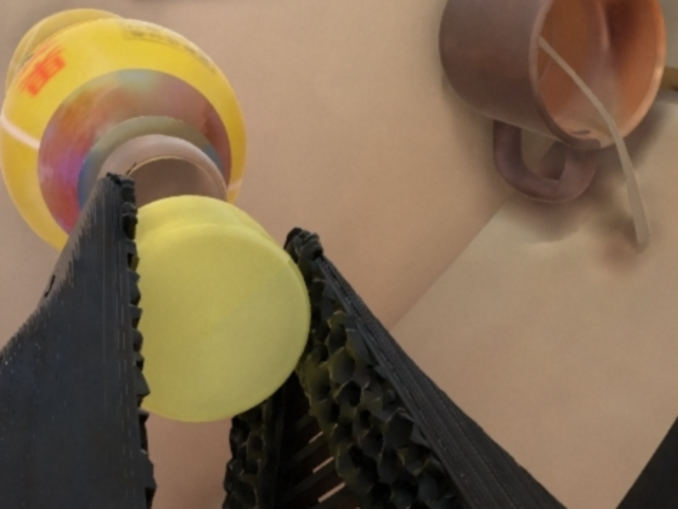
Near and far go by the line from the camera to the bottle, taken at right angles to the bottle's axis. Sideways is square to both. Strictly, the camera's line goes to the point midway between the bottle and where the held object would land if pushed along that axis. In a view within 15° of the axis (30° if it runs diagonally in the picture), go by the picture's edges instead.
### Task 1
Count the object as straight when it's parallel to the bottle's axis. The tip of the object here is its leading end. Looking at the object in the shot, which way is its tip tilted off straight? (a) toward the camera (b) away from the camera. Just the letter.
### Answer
b
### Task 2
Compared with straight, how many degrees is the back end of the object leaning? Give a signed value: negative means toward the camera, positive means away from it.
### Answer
-5°
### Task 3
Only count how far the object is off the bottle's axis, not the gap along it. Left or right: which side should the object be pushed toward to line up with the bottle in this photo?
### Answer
right
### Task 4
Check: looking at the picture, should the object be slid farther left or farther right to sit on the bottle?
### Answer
Farther right
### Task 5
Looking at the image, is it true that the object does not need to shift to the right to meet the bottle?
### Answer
No
